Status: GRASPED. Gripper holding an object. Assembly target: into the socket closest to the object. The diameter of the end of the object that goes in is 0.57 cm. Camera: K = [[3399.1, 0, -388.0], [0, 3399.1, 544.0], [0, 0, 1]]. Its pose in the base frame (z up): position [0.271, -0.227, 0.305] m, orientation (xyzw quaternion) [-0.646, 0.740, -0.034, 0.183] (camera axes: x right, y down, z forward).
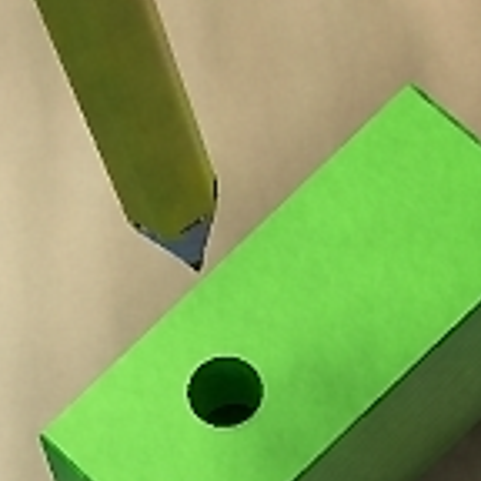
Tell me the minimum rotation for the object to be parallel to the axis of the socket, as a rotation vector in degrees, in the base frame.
[4, 0, 0]

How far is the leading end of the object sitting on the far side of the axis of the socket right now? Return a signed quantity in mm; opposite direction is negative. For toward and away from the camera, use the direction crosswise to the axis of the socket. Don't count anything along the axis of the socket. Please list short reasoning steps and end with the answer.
Bottom at x=198, y=268, socket at x=225, y=391
Gap along the axis ≈ 14.2 mm
Pushed straight in, it lands at x=209, y=329
Its miss has a component of 64.4 px away from the camera
Scale that way ≈ 11.13 px/mm
Offset = 64.4 / 11.13 = 5.8 mm
Answer: +5.8

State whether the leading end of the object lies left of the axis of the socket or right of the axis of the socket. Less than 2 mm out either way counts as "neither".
neither

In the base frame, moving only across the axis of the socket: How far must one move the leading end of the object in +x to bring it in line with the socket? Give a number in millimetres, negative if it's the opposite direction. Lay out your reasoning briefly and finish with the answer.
Move right ≈ 0.4 mm, along [0.01, -1.00, 0.00]
Move away from the camera ≈ -5.8 mm, along [1.00, 0.01, 0.00]
x: 0.4 × 0.01 + -5.8 × 1.0 = -5.8 mm
Answer: -5.8

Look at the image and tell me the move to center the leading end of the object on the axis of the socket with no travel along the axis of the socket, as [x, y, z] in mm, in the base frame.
[-5.8, -0.5, 0.0]

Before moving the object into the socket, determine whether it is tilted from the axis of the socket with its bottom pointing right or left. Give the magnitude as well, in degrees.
Right, 4°

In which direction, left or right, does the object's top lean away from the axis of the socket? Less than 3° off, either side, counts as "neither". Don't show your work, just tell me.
Left

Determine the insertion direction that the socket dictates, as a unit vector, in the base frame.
[0.00, 0.00, -1.00]

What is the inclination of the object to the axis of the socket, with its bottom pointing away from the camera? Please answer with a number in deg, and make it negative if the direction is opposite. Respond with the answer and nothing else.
0

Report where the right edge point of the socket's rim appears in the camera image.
x=262, y=384

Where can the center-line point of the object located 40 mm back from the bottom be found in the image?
x=123, y=71

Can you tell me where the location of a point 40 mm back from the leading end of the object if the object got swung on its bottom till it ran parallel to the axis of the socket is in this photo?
x=160, y=60
